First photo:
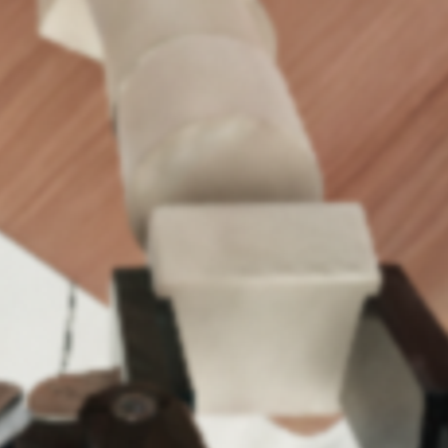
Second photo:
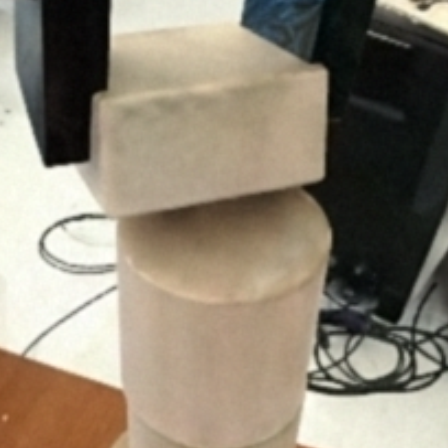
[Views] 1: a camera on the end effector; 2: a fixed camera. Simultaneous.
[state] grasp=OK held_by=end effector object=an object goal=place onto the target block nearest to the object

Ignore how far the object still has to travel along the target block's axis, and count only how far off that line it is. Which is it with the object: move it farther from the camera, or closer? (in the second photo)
Move it closer to the camera, 7.4 mm.
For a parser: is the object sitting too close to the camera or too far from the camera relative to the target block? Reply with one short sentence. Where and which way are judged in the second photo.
It is too far from the camera.
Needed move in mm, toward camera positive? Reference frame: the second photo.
7.4 mm
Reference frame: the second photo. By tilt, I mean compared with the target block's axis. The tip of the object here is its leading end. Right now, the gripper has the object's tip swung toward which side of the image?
Right
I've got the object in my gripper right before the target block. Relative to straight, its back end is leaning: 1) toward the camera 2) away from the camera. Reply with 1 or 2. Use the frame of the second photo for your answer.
2
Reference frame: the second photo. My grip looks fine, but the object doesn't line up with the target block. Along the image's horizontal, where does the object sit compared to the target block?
To the left of it.
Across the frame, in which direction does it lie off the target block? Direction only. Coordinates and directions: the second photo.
left
